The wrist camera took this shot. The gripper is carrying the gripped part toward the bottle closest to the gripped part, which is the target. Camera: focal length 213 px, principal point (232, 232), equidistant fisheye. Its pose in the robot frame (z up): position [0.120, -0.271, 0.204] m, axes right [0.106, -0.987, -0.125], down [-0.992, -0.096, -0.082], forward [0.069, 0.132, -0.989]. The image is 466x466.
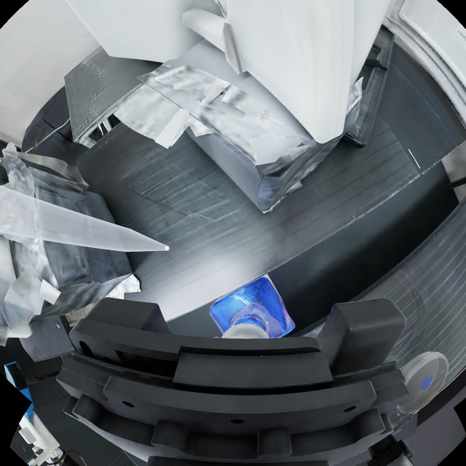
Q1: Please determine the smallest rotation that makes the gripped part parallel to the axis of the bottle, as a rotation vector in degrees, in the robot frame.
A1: [-4, -1, 0]
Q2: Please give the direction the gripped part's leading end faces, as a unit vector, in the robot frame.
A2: [-0.01, 0.07, -1.00]
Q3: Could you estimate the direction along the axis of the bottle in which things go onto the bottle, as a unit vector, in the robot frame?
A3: [0.00, 0.00, -1.00]
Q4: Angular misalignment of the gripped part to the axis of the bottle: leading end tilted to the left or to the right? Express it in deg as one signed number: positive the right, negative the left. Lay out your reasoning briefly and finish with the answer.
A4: Leading end at (245, 346)
10 mm back along its center line: (245, 351)
If it were straight, that would be at (244, 351)
The difference has a component of 0.9 px to the right
At about 1.33 px/mm, that's 0.9 / 1.33 = 0.7 mm
Its back end leans asin(0.7 / 10) = 4° that way, so its leading end points to the left
So: -4
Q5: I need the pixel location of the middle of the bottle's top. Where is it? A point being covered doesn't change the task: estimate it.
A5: (246, 339)
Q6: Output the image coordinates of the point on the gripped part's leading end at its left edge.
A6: (219, 342)
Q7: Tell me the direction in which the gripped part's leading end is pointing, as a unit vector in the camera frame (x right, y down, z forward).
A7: [0.06, 0.09, 0.99]
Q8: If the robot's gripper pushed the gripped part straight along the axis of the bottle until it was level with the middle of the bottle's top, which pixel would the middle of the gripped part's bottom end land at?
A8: (246, 339)
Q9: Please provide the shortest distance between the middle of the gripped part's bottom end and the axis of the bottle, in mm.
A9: 0.3 mm
